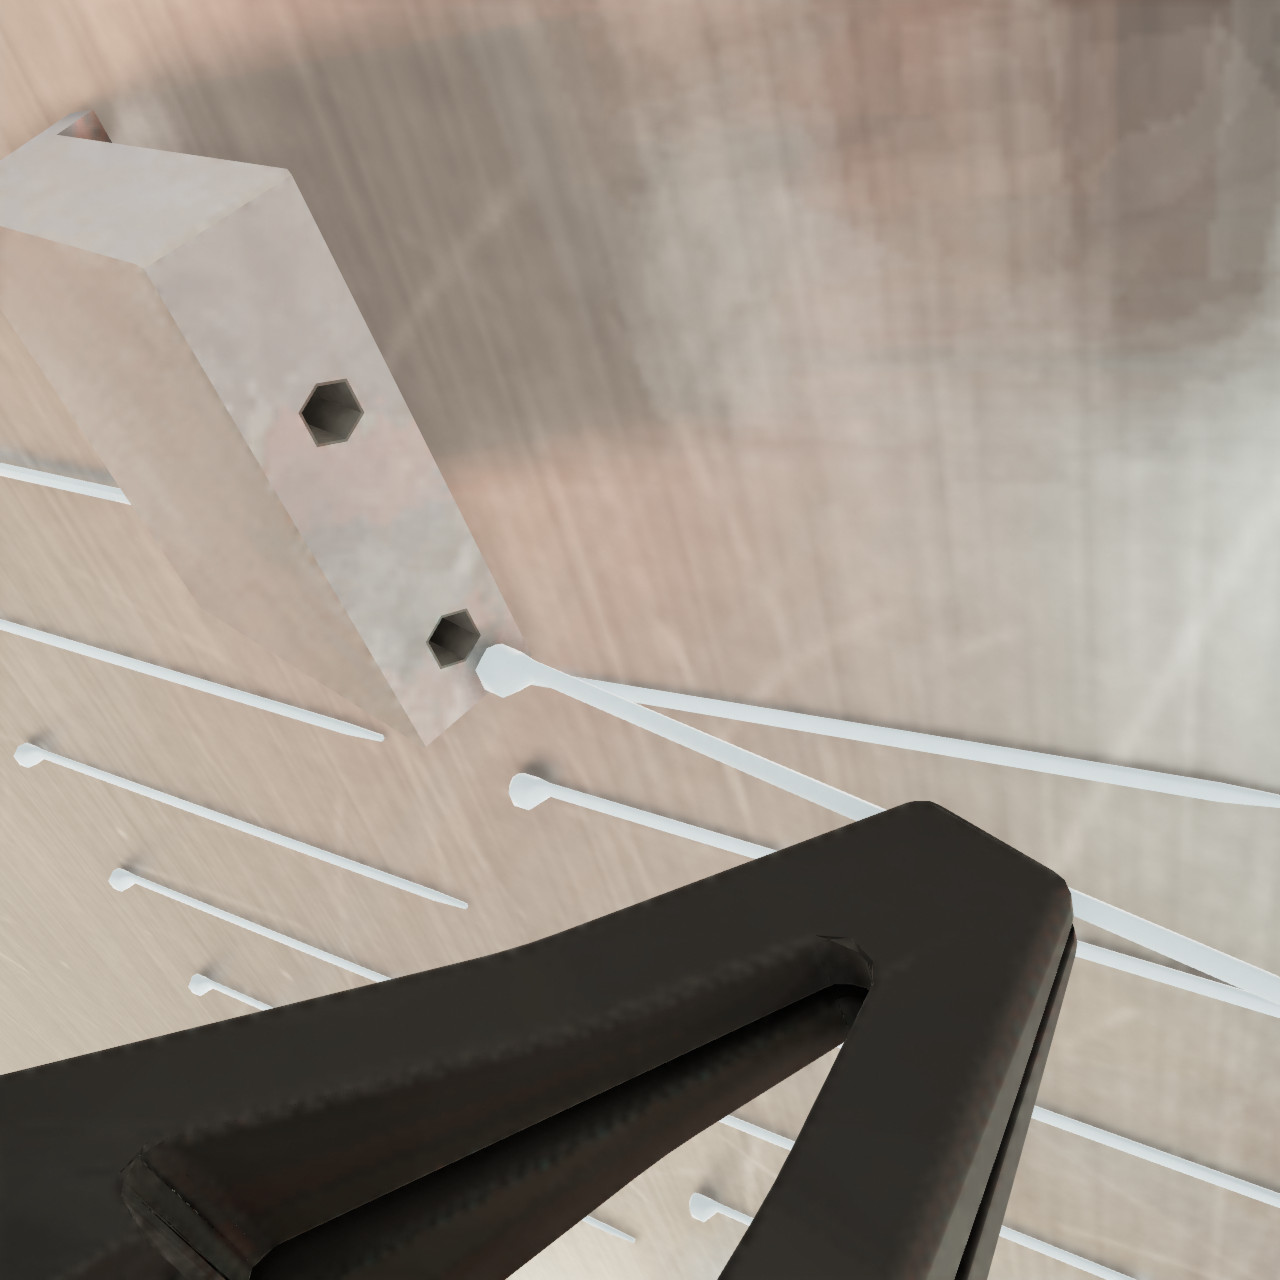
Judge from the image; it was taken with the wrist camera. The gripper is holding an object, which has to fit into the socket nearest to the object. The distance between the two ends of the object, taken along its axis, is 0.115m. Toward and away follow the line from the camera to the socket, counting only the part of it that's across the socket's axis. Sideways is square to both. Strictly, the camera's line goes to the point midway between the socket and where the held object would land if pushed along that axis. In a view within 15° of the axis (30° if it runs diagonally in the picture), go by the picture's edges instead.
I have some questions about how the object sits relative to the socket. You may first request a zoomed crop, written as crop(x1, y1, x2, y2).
crop(350, 500, 730, 880)
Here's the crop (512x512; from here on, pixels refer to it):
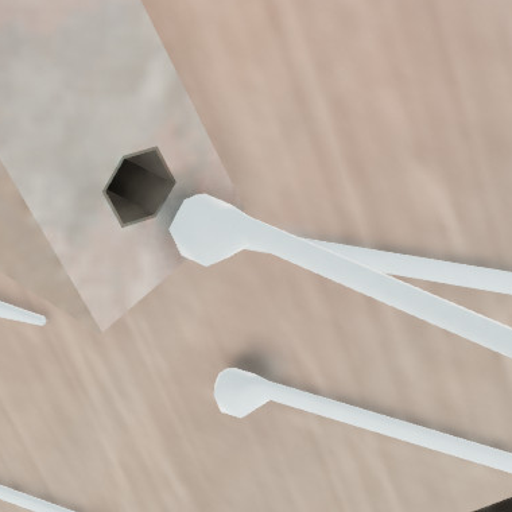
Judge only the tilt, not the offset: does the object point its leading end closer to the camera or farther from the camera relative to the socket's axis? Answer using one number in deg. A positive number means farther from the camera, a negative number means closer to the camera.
-7
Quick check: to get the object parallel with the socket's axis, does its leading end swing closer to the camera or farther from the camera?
Farther
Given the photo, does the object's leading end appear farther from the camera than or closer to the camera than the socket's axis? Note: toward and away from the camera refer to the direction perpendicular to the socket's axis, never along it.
Farther
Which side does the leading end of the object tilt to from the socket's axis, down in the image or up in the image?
Down
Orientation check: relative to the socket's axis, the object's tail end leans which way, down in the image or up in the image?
Up
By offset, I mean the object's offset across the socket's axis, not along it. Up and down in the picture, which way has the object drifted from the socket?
Down
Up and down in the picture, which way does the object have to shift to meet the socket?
Up
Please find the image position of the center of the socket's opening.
[139, 186]
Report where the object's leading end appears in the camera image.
[181, 219]
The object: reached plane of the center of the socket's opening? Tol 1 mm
Yes
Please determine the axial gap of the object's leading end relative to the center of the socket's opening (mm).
0.6 mm
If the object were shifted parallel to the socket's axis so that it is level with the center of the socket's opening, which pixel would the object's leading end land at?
[177, 217]
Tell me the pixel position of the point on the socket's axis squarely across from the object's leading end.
[144, 189]
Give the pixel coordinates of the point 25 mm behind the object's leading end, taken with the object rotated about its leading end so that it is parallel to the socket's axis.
[410, 340]
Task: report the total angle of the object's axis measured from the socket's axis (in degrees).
8°
